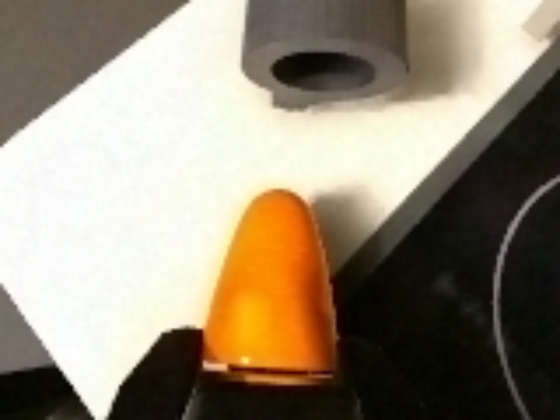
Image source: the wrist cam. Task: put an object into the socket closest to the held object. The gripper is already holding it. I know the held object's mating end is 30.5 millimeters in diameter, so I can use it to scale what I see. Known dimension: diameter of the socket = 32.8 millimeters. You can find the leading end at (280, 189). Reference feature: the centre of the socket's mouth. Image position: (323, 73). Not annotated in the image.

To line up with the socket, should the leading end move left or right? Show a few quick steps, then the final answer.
Leading end at (280, 189), socket at (323, 73)
Gap along the axis ≈ 33.7 mm
Pushed straight in, it lands at (287, 84)
Its miss has a component of 35.4 px left
Scale that way ≈ 3.15 px/mm
Offset = 35.4 / 3.15 = 11.2 mm
Answer: right

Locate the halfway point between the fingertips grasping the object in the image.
(267, 369)

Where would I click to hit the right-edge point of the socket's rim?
(376, 76)

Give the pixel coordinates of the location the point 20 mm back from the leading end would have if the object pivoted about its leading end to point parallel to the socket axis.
(275, 260)

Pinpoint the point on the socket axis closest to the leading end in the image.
(319, 183)
